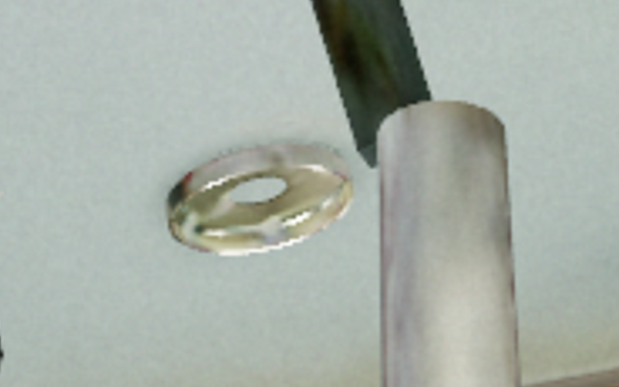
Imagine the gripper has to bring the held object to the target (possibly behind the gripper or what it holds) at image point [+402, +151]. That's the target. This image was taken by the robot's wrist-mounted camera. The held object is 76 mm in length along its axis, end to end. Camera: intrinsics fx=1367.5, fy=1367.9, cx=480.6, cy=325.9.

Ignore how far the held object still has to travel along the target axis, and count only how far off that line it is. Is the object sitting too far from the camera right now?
No
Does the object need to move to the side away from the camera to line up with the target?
Yes
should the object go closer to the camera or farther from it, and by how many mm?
farther from the camera, 5.7 mm
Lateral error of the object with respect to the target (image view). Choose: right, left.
Right
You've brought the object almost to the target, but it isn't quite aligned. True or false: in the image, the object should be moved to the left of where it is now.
True
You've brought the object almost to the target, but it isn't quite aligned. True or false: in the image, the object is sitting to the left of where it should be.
False
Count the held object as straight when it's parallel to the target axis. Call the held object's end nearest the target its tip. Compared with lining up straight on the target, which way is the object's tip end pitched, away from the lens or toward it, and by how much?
Away from the lens, 6°
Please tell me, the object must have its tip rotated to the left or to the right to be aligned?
To the left.
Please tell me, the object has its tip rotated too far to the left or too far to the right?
Too far to the right.
